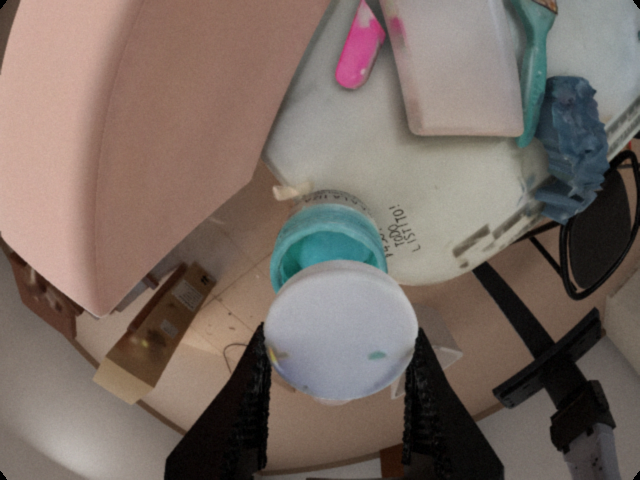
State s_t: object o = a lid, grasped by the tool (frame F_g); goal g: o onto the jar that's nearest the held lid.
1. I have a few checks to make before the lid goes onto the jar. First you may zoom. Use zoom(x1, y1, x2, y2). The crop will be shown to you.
zoom(190, 160, 470, 440)
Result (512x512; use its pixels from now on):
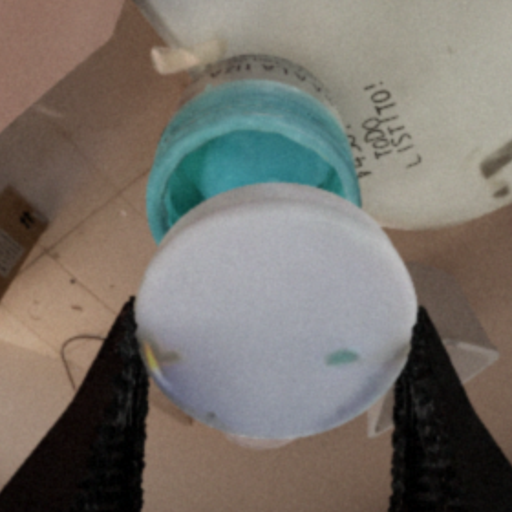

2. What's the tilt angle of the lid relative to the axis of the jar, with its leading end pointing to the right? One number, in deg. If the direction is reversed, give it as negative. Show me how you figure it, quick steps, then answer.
Leading end at [275, 307]
10 mm back along its center line: [275, 326]
If it were straight, that would be at [275, 334]
The difference has a component of 0.2 px to the left
At about 4.07 px/mm, that's 0.2 / 4.07 = 0.0 mm
Its rear end leans asin(0.0 / 10) = 0° that way
=> 0

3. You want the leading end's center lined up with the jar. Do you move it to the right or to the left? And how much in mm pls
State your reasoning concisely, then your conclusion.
Leading end at [275, 307], jar at [253, 221]
Gap along the axis ≈ 30.1 mm
Pushed straight on, it lands at [273, 242]
Its miss has a component of 20.9 px to the right
Scale that way ≈ 3.24 px/mm
Offset = 20.9 / 3.24 = 6.5 mm
=> Left, 6.5 mm

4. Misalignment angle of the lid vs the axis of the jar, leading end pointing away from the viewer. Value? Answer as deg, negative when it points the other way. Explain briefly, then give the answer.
Leading end at [275, 307]
10 mm back along its center line: [275, 326]
If it were straight, that would be at [275, 334]
The difference has a component of 6.3 px toward the viewer
At about 2.8 px/mm, that's 6.3 / 2.8 = 2.2 mm
Its rear end leans asin(2.2 / 10) = 13° that way, so its leading end points away from the viewer
=> 13

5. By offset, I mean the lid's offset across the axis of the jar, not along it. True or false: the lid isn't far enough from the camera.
False

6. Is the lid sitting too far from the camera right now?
Yes

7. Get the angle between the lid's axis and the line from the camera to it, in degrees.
30 deg

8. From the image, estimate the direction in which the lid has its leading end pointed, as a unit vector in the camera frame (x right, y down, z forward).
[0.06, -0.19, 0.98]
